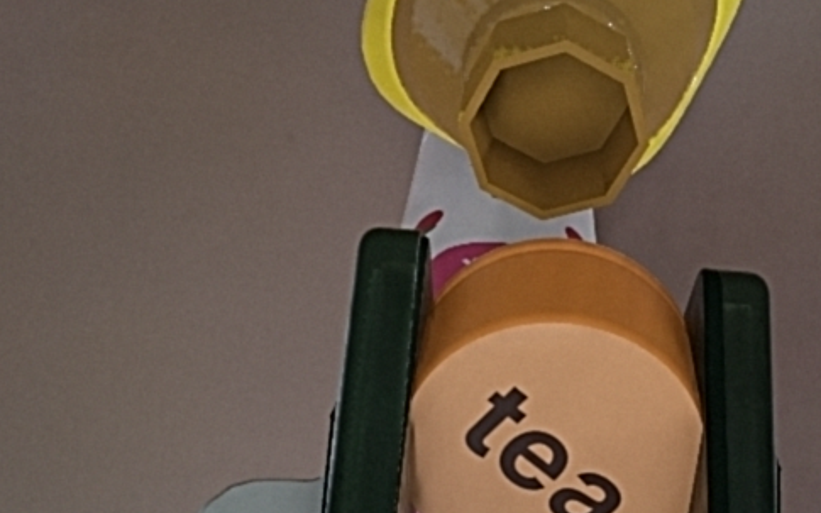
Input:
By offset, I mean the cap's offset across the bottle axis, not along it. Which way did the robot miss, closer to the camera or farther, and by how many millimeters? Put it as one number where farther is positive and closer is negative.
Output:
+13 mm
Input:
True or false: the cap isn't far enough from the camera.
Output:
False
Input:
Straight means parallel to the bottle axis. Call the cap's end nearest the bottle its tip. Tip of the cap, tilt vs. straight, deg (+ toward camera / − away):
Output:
-5°
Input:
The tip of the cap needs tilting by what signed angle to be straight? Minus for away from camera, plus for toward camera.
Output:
+5°
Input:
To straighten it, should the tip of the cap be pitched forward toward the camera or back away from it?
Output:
The tip should be pitched forward toward the camera.
